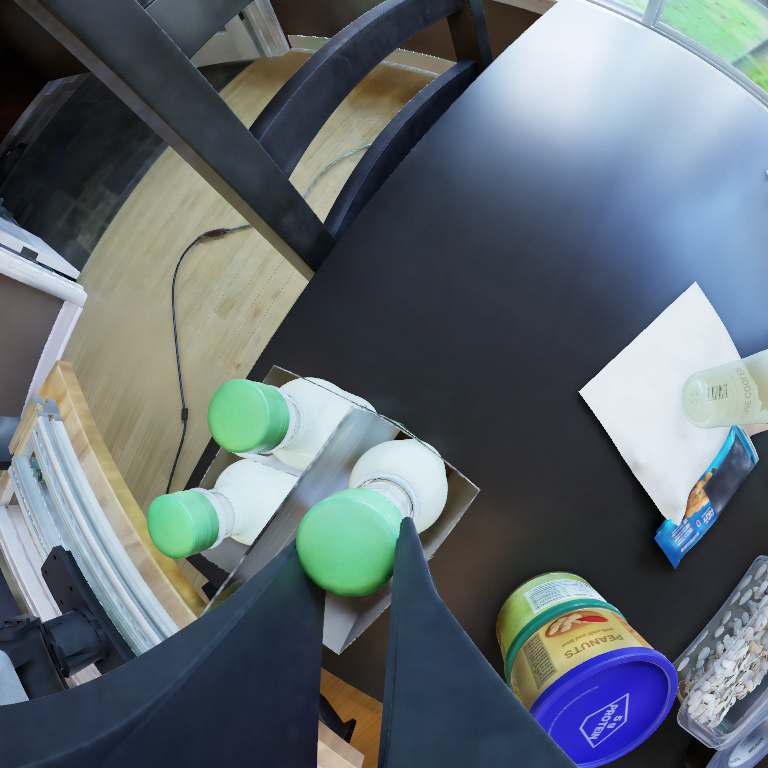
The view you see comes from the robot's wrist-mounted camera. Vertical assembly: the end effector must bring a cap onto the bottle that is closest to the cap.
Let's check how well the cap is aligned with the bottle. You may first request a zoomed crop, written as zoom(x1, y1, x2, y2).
zoom(310, 460, 460, 610)
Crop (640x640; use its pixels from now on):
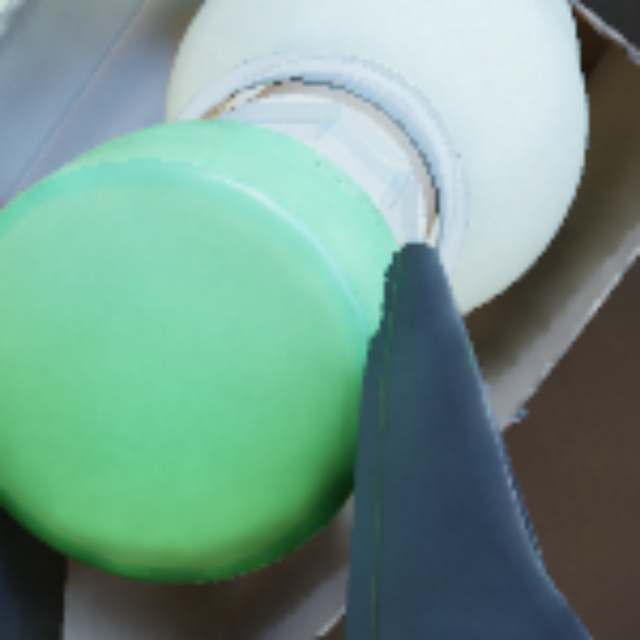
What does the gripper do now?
It's lined up and straight, so slide it straight on.
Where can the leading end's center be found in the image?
(212, 315)
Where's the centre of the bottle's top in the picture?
(267, 254)
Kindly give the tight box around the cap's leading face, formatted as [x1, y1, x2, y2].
[20, 120, 414, 501]
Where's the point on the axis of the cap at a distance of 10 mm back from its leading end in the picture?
(178, 352)
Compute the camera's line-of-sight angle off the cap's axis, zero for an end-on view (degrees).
17
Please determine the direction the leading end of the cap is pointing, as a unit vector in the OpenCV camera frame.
[0.13, 0.17, 0.98]
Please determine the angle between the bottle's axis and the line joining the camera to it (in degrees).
16
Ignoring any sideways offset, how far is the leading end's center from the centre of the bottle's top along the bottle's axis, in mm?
13.6 mm
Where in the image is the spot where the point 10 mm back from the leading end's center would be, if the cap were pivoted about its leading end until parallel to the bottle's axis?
(176, 357)
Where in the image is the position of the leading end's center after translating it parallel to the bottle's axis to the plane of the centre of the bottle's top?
(252, 268)
